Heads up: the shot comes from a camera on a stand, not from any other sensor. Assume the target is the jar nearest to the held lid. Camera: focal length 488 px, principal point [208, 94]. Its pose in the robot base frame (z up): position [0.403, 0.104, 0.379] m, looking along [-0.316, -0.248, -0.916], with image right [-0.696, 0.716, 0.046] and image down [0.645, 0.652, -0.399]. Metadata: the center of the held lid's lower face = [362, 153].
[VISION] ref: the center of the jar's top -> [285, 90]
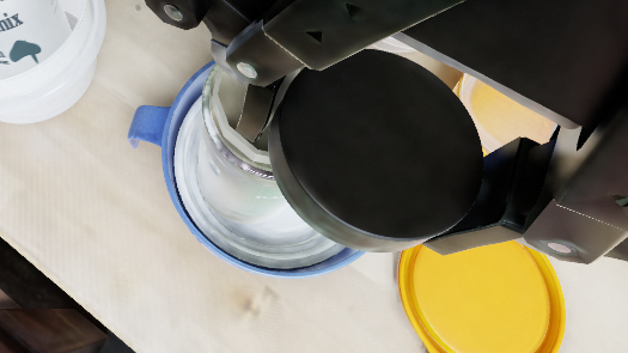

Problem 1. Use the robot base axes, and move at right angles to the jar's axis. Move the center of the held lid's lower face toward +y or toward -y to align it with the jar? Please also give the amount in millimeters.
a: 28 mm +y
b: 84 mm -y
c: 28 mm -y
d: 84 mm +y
c
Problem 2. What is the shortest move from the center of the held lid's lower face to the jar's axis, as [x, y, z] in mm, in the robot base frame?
[-5.2, -27.7, 0.0]
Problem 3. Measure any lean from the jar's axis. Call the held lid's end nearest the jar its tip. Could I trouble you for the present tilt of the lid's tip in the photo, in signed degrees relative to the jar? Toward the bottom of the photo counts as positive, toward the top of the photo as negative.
+5°
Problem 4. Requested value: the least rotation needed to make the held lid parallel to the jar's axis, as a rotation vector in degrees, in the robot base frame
[-1, 5, 0]
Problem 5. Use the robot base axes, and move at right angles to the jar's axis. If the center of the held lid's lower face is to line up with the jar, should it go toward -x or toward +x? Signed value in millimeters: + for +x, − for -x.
-5
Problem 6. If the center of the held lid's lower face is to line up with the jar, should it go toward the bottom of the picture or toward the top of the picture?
up
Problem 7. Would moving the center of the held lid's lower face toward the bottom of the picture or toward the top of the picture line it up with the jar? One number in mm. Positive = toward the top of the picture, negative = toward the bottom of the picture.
23
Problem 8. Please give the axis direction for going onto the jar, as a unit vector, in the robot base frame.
[0.00, 0.00, -1.00]
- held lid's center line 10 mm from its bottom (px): [378, 138]
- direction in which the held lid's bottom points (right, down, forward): [-0.09, 0.47, 0.88]
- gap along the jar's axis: 12 mm
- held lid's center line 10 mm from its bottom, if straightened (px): [376, 141]
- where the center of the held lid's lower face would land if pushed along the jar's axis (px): [348, 166]
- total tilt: 6 degrees
